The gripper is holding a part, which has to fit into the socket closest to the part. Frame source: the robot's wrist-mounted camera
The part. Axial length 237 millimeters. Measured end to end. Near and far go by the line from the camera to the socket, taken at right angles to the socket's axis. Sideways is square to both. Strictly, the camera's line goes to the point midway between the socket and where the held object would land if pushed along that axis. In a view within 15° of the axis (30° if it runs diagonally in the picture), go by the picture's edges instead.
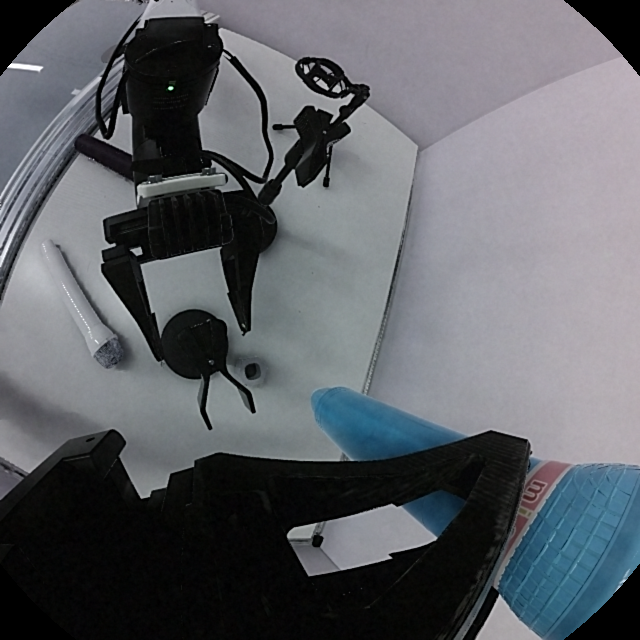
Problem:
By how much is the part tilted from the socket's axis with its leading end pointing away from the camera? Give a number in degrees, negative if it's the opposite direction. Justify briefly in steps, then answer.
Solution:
Leading end at (320, 398)
50 mm back along its center line: (347, 417)
If it were straight, that would be at (360, 413)
The difference has a component of 9.5 px nearer to the camera
At about 1.3 px/mm, that's 9.5 / 1.3 = 7.3 mm
Its tail end leans asin(7.3 / 50) = 8° that way, so its leading end points further from the camera
Answer: 8

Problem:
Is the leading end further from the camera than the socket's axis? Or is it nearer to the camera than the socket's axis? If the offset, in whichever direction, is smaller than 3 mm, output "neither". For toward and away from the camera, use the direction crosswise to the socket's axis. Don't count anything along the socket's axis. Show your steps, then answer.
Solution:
Leading end at (320, 398), socket at (252, 371)
Gap along the axis ≈ 239.2 mm
Pushed straight in, it lands at (246, 366)
Its miss has a component of 7.8 px nearer to the camera
Scale that way ≈ 0.62 px/mm
Offset = 7.8 / 0.62 = 12.6 mm
Answer: nearer

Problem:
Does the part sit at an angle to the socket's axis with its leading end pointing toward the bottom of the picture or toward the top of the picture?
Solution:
up
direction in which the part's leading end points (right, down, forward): [-0.32, 0.04, 0.95]
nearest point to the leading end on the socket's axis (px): (332, 406)
